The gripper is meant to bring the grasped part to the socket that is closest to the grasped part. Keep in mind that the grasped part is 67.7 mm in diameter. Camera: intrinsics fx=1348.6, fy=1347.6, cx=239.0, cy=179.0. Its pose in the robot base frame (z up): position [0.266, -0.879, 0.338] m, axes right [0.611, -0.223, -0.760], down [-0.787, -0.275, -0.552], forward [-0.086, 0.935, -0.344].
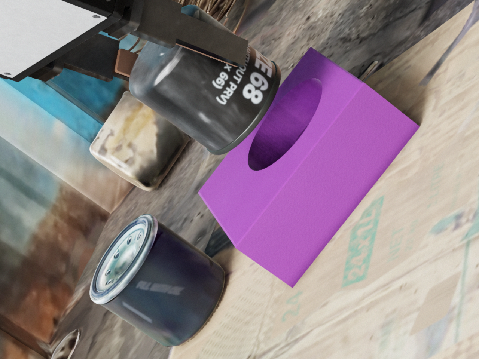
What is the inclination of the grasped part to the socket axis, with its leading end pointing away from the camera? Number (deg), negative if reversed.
+2

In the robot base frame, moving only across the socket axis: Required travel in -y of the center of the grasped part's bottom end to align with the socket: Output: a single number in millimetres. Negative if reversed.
-3

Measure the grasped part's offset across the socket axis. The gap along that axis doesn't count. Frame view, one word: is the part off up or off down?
down

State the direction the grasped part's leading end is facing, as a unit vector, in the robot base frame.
[0.01, 0.03, -1.00]

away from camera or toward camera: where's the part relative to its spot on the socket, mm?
toward camera, 3 mm

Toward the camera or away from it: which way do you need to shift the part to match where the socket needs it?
Away

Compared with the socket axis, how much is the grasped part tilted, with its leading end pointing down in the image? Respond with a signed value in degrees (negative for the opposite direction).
-1

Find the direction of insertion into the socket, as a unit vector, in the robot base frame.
[0.00, 0.00, -1.00]

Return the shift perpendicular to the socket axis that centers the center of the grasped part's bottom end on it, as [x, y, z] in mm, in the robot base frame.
[7.2, 3.3, 0.0]
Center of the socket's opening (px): (284, 124)
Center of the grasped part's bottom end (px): (246, 110)
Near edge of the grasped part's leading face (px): (262, 122)
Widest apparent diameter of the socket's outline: 112 px
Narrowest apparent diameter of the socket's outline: 39 px
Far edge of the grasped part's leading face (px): (232, 99)
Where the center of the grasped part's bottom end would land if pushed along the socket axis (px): (278, 134)
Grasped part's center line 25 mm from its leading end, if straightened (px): (215, 86)
